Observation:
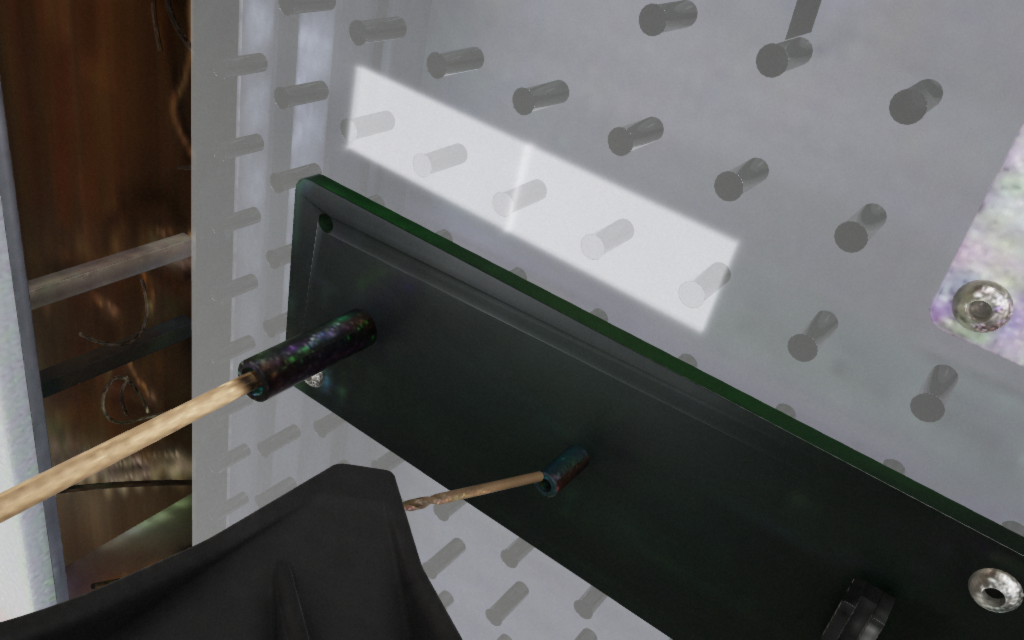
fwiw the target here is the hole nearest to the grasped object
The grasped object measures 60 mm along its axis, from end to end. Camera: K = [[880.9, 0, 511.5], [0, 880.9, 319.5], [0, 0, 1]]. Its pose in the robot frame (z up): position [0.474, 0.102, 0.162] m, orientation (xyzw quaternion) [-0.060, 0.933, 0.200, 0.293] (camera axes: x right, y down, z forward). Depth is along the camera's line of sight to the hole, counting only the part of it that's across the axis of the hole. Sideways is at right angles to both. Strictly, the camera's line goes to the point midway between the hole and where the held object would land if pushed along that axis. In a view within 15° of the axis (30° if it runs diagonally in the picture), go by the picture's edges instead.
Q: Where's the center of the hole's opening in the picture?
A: (545, 485)
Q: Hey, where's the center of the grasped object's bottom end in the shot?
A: (540, 476)
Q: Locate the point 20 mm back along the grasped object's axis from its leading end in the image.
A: (473, 491)
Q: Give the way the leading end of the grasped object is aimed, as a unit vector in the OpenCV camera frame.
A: [0.72, -0.04, 0.69]
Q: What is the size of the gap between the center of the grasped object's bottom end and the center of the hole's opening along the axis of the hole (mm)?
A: 2
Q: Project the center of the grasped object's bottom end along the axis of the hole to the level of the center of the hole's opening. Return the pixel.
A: (544, 472)
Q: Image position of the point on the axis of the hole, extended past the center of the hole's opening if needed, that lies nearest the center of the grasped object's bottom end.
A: (540, 489)
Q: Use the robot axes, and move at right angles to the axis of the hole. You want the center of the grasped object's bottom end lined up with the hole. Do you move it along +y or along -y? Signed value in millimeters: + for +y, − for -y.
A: 4
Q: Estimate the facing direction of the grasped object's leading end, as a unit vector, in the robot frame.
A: [-0.22, 0.25, -0.94]
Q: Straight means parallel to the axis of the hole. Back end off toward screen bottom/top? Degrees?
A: Toward screen top, 19°
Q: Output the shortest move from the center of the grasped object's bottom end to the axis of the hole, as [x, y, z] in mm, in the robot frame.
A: [-0.1, 3.5, 0.0]
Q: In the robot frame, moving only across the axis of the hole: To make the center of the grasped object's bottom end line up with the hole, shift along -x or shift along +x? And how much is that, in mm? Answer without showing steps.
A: 0 mm
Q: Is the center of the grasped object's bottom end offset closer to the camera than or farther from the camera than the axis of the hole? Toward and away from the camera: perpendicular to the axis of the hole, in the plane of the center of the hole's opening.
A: closer
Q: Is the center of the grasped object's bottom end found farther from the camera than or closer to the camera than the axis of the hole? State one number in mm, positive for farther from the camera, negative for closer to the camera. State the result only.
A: -3
